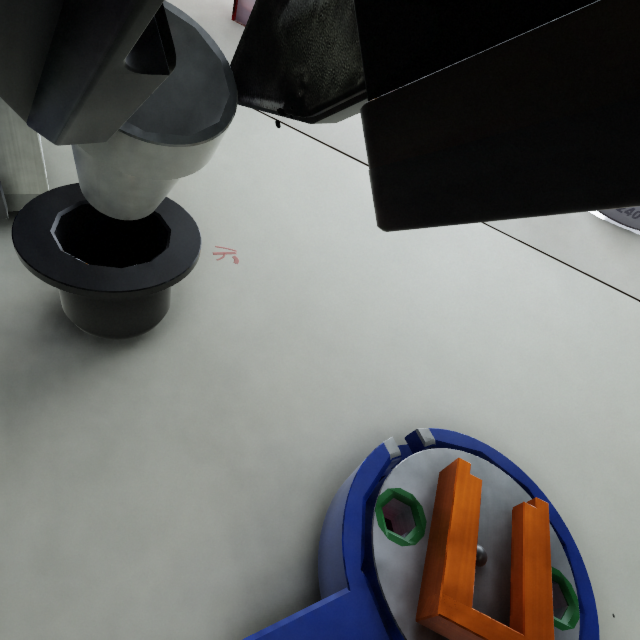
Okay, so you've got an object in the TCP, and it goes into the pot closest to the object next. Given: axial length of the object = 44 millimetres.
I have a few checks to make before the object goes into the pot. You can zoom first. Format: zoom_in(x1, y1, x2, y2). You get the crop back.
zoom_in(0, 10, 390, 400)
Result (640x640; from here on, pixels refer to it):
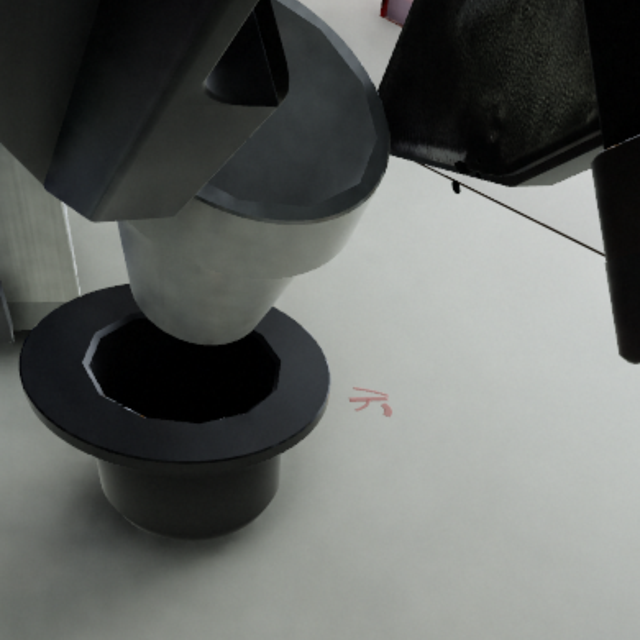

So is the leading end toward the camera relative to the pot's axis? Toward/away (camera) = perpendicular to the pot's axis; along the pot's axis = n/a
yes

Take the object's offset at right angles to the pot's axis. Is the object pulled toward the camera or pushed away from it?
pulled

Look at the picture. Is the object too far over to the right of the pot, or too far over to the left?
right

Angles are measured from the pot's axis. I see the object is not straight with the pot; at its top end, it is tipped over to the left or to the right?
It is tipped to the right.

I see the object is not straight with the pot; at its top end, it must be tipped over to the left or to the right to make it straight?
It must be tipped to the left.

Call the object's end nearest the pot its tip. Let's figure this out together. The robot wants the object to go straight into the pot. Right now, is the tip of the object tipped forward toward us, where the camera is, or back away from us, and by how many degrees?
Back away from us, 26 degrees.

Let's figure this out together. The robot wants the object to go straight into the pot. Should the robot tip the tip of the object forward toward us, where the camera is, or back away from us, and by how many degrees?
Forward toward us, 26 degrees.

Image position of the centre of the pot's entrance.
[187, 361]

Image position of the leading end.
[199, 289]

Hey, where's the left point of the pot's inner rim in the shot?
[88, 357]

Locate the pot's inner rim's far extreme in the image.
[185, 310]

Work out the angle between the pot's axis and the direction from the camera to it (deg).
51°

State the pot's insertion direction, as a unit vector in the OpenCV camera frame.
[-0.30, 0.64, 0.71]

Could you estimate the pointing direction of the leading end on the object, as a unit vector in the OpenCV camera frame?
[-0.51, 0.25, 0.82]

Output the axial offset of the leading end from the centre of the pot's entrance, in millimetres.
16.3 mm

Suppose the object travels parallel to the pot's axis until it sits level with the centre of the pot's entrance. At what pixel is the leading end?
[203, 367]

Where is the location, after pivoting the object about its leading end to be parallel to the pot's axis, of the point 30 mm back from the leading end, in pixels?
[191, 93]
